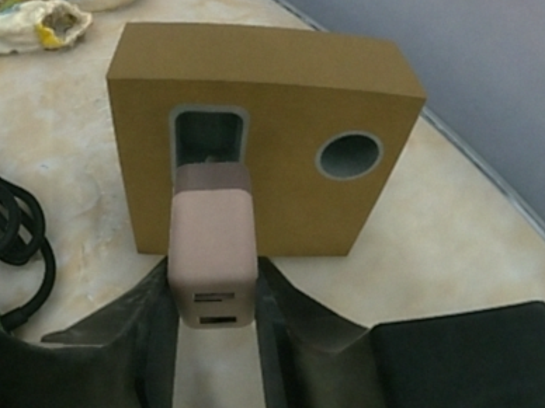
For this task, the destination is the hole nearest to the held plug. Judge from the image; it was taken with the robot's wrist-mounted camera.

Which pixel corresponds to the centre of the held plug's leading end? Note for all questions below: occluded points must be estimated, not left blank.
(214, 167)
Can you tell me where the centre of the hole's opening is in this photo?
(207, 151)
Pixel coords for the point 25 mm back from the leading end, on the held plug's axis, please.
(214, 216)
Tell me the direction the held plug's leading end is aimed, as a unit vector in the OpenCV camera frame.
[-0.04, -0.78, 0.63]
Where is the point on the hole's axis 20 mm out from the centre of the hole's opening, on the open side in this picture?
(207, 187)
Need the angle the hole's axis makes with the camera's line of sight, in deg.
44
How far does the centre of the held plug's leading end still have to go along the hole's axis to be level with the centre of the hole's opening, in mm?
8.2 mm
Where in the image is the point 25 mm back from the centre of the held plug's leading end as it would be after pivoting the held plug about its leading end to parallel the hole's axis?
(214, 216)
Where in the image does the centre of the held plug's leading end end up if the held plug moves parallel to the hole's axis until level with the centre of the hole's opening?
(214, 152)
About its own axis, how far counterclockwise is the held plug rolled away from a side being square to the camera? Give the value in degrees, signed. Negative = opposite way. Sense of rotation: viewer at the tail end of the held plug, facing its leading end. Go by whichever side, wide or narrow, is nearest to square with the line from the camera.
3
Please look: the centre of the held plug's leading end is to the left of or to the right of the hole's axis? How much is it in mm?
2.6 mm right
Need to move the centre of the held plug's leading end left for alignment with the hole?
Yes
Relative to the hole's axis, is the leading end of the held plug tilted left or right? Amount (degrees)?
0 degrees
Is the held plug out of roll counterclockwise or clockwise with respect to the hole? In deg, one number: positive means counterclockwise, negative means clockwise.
6
